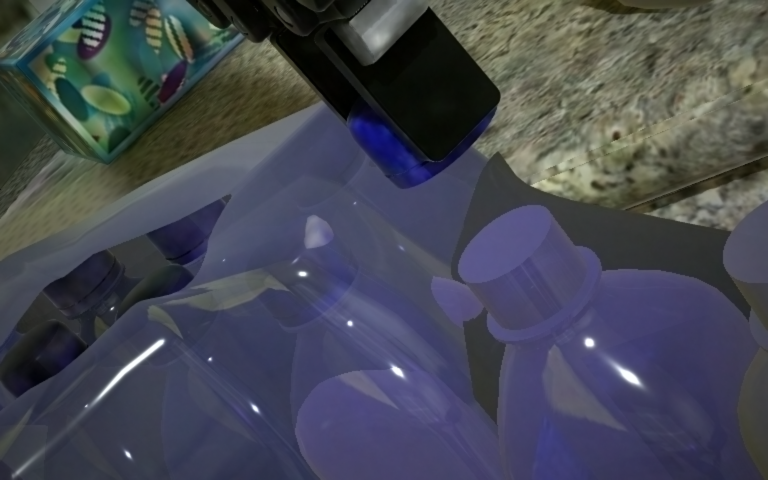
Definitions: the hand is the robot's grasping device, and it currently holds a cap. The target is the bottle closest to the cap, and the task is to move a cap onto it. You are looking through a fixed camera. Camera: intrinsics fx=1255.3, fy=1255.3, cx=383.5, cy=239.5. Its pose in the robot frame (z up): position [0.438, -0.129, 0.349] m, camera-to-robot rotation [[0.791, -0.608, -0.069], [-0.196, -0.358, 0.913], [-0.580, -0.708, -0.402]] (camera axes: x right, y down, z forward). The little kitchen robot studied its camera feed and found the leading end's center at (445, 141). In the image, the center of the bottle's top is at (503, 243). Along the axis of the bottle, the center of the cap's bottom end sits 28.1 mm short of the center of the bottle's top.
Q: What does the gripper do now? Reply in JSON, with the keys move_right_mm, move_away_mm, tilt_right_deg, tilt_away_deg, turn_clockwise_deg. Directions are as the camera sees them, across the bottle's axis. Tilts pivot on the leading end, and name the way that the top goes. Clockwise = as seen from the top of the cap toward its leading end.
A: {"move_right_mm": -3.5, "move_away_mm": -3.4, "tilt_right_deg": 4, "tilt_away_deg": -4, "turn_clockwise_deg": 0}
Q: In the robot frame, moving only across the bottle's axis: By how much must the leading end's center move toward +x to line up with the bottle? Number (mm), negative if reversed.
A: -4
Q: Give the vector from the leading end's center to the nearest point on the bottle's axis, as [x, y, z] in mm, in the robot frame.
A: [-3.5, -3.4, 0.0]
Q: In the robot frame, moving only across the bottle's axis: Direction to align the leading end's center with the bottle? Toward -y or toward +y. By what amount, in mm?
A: -y, 3 mm
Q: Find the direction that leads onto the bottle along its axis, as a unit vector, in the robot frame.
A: [0.00, 0.00, -1.00]
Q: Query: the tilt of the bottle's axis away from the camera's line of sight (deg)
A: 63°
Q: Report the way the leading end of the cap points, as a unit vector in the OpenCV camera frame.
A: [0.65, 0.69, 0.33]
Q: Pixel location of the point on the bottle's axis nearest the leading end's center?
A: (436, 155)
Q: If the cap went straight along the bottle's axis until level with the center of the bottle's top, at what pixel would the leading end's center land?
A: (511, 228)
